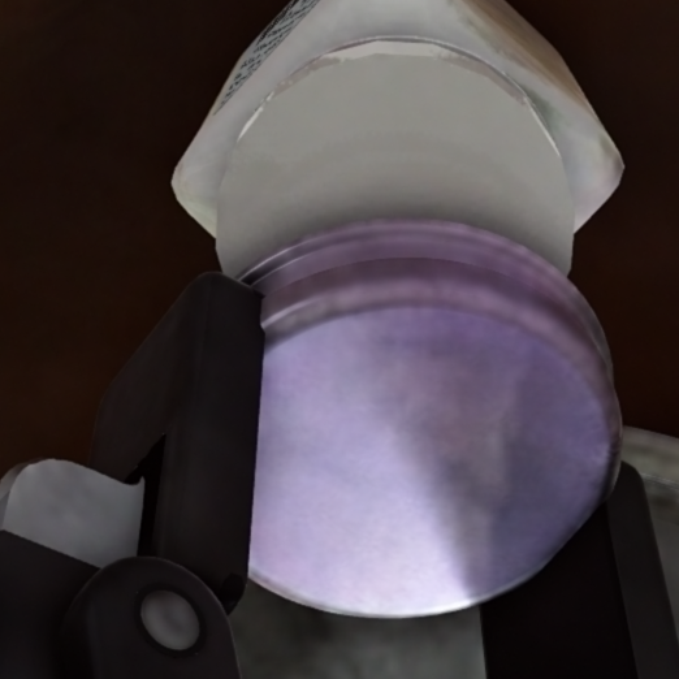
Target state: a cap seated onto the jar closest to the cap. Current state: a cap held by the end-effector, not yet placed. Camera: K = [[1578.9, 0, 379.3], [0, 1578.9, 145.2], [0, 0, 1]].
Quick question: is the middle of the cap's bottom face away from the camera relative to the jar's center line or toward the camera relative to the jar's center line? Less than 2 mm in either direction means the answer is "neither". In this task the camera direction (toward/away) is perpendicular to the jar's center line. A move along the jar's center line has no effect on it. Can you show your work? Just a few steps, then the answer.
Leading end at (394, 395), jar at (394, 231)
Gap along the axis ≈ 12.0 mm
Pushed straight on, it lands at (395, 355)
Its miss has a component of 124.0 px away from the camera
Scale that way ≈ 8.84 px/mm
Offset = 124.0 / 8.84 = 14.0 mm
Answer: away
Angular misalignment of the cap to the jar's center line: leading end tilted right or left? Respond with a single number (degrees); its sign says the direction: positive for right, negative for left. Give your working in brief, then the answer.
Leading end at (394, 395)
10 mm back along its center line: (403, 463)
If it were straight, that would be at (393, 434)
The difference has a component of 10.4 px right
At about 10.42 px/mm, that's 10.4 / 10.42 = 1.0 mm
Its rear end leans asin(1.0 / 10) = 6° that way, so its leading end points left
Answer: -6
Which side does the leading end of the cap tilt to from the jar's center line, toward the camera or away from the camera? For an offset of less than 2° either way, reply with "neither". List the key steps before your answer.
Leading end at (394, 395)
10 mm back along its center line: (403, 463)
If it were straight, that would be at (393, 434)
The difference has a component of 30.7 px away from the camera
At about 9.74 px/mm, that's 30.7 / 9.74 = 3.2 mm
Its rear end leans asin(3.2 / 10) = 19° that way, so its leading end points toward the camera
Answer: toward
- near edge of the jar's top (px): (398, 52)
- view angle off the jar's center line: 16°
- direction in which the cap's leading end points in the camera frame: [-0.08, -0.51, 0.85]
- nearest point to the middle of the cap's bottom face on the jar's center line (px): (393, 263)
